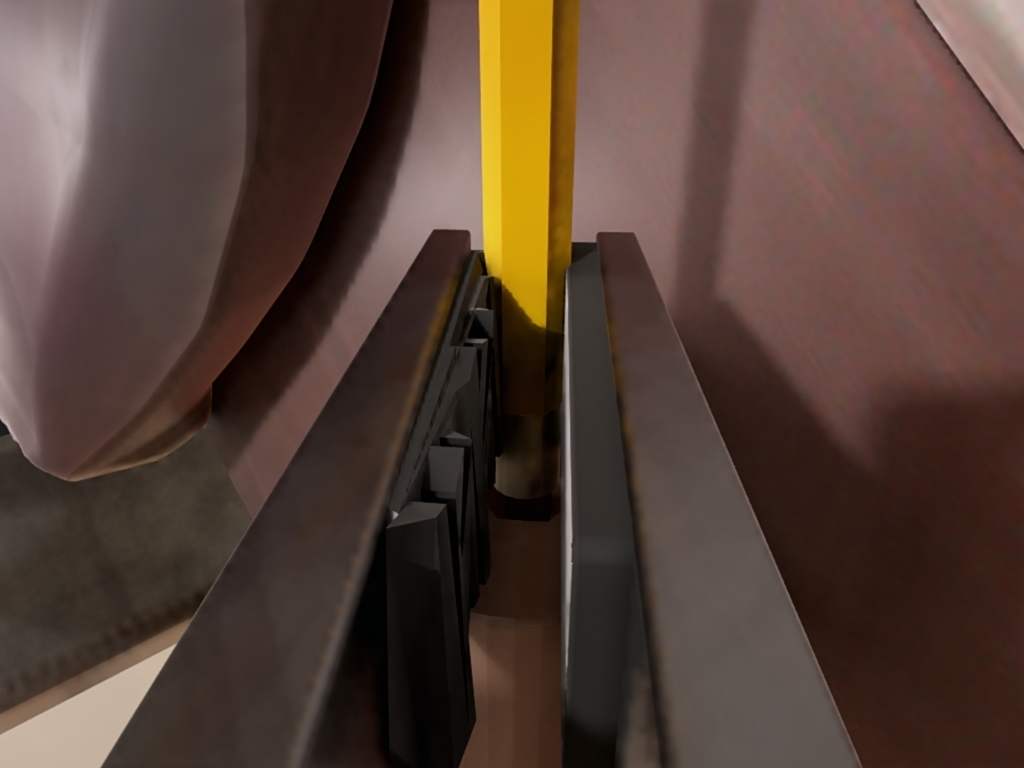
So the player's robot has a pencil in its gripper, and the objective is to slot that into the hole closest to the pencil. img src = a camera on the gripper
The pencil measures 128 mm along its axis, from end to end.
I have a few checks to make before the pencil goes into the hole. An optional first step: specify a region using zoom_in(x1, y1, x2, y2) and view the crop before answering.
zoom_in(330, 210, 710, 590)
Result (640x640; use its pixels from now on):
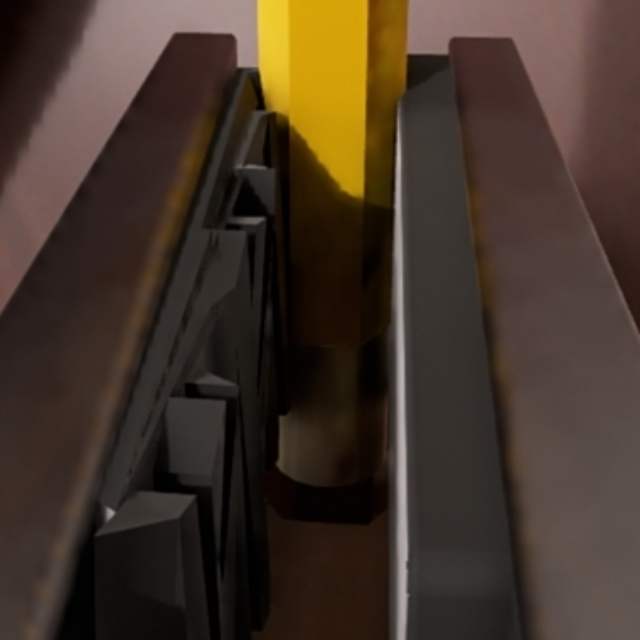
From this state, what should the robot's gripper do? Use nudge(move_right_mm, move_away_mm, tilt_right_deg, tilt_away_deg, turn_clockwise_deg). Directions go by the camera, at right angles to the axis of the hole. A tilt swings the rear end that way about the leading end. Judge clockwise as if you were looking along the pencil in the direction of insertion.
nudge(0.1, 0.1, 1, 0, 0)
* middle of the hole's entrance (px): [330, 477]
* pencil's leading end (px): [329, 452]
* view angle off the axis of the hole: 54°
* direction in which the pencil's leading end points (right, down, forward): [0.00, 0.87, 0.49]
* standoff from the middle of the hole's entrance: 2.0 mm
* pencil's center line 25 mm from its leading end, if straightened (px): [338, 76]
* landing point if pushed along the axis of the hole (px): [328, 477]
